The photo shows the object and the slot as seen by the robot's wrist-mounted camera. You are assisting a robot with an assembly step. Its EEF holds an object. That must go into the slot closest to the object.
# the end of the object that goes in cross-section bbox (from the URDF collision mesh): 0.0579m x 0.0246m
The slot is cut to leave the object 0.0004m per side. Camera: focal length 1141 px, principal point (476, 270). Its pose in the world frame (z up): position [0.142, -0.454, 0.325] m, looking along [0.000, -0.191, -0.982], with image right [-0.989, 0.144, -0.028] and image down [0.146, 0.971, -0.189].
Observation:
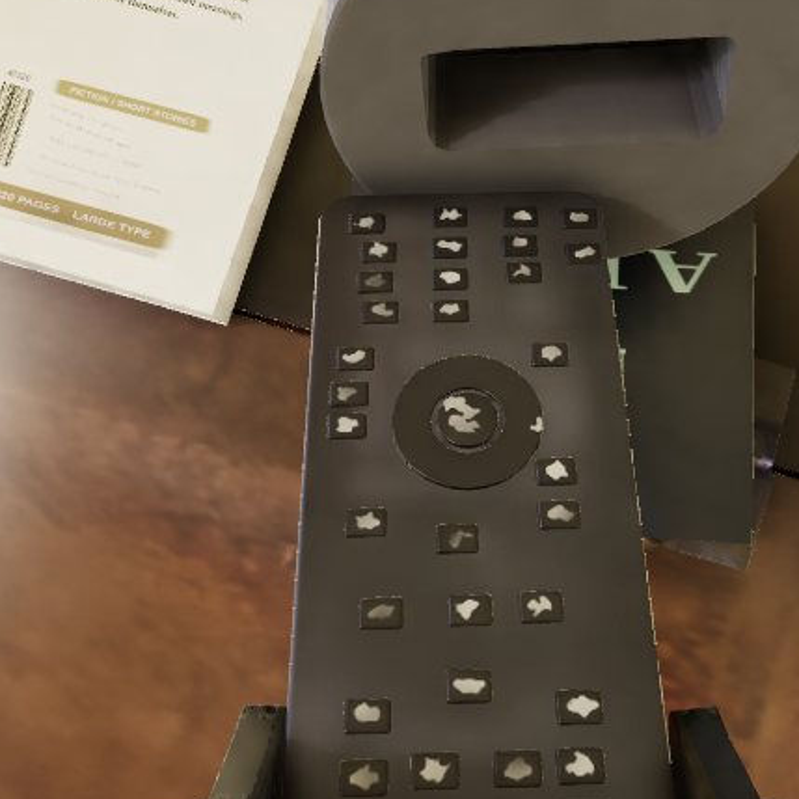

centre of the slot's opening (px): (576, 96)
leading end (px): (460, 224)
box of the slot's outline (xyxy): [418, 35, 737, 152]
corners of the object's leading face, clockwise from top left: (330, 193), (590, 187), (581, 254), (340, 259)
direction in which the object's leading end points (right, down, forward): [-0.03, -0.80, 0.60]
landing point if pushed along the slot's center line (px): (460, 220)
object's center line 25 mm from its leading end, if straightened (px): (462, 315)
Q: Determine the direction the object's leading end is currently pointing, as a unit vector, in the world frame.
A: [-0.09, -0.90, -0.43]
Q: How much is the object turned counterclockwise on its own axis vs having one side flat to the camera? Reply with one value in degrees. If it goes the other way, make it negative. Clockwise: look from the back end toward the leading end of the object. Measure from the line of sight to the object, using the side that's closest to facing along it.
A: -0.6
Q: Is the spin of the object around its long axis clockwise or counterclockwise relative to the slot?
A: clockwise
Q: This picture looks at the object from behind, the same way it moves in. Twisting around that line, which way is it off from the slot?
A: Clockwise.
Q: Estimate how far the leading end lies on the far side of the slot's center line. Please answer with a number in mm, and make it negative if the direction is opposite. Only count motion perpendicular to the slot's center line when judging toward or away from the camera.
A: 32
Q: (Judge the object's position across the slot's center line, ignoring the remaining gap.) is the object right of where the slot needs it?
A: no
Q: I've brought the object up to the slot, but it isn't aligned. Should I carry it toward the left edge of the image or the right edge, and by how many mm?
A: The right edge, 25 mm
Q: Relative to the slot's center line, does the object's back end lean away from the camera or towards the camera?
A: away
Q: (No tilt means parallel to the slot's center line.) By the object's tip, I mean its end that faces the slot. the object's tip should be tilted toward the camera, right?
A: no
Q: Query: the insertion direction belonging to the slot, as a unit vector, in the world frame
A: [-0.09, -0.86, -0.50]
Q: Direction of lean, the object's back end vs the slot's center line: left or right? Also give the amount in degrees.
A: 0.3° right
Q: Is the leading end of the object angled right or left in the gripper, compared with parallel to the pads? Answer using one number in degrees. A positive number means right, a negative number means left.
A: -1.2
